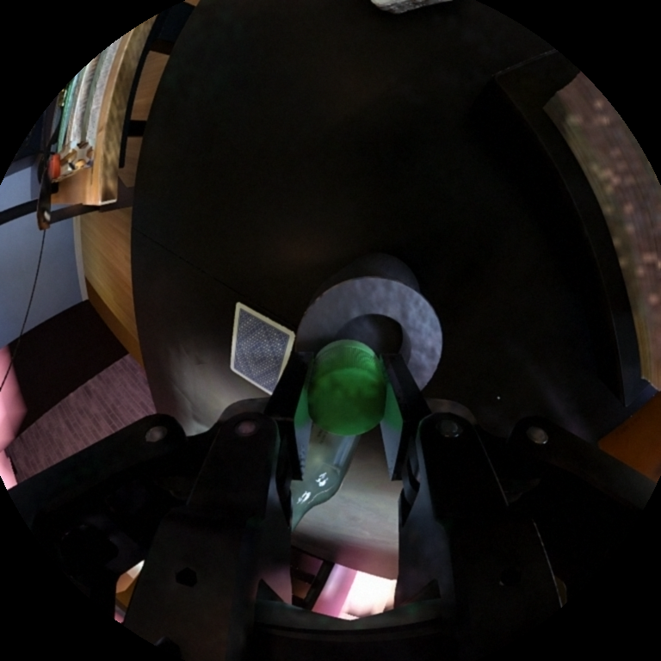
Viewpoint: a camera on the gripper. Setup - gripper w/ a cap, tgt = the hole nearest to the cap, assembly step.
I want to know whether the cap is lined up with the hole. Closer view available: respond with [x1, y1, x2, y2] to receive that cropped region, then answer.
[250, 240, 490, 480]
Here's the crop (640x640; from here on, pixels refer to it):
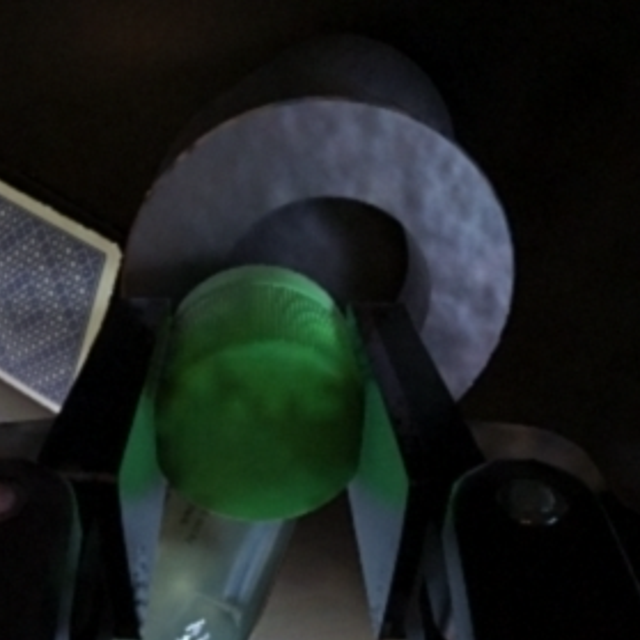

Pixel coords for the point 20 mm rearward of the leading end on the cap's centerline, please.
(259, 429)

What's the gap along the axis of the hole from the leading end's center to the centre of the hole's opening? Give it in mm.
2.9 mm

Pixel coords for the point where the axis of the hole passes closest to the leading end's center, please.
(326, 311)

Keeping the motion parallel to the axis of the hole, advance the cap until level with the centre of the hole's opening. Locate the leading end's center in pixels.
(257, 338)

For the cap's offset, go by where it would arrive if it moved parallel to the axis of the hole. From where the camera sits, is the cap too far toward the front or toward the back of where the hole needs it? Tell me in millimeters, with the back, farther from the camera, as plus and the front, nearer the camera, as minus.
+4.0 mm

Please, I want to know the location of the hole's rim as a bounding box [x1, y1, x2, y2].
[214, 196, 430, 395]

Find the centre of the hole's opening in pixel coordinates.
(324, 302)

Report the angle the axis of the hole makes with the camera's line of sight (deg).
26°

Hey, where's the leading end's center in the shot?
(257, 348)

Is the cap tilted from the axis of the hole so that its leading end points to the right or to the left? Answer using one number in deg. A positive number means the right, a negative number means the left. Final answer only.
0

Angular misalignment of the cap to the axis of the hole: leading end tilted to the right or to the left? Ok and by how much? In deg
0°
